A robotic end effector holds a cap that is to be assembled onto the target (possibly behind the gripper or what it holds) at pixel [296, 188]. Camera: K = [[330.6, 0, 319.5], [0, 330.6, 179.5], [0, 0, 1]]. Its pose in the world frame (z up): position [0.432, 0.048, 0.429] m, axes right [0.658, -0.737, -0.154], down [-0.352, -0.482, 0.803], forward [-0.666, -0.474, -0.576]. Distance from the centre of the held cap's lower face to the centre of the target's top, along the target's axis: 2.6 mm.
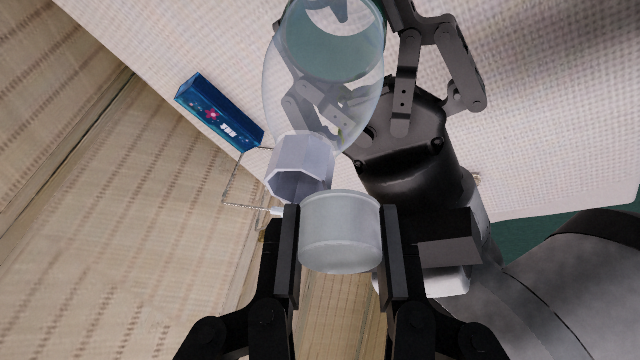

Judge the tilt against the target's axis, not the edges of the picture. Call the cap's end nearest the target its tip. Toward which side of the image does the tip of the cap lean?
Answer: Left
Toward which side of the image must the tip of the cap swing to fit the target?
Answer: Right
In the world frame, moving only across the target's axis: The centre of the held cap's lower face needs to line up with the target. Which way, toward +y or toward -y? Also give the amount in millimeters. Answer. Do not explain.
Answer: +y, 19.0 mm
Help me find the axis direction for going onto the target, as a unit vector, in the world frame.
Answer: [0.00, 0.00, -1.00]
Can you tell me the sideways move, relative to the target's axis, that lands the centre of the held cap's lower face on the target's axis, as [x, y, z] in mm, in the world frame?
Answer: [-5.7, 19.0, 0.0]
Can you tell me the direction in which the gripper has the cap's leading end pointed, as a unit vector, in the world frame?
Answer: [-0.07, 0.11, -0.99]
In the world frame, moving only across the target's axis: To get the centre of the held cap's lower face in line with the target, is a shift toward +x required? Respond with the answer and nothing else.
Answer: No
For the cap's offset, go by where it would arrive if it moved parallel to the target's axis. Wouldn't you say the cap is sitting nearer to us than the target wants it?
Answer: No
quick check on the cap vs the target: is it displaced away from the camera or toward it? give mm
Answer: away from the camera, 6.5 mm
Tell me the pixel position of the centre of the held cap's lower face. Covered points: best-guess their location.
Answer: (339, 210)
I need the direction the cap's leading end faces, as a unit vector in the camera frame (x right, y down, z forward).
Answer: [0.03, -0.82, 0.56]
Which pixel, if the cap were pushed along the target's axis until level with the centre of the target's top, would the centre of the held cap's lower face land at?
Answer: (340, 205)
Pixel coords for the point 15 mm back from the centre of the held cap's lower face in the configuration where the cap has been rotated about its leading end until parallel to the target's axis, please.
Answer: (334, 244)
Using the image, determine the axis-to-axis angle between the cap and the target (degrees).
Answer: 7 degrees
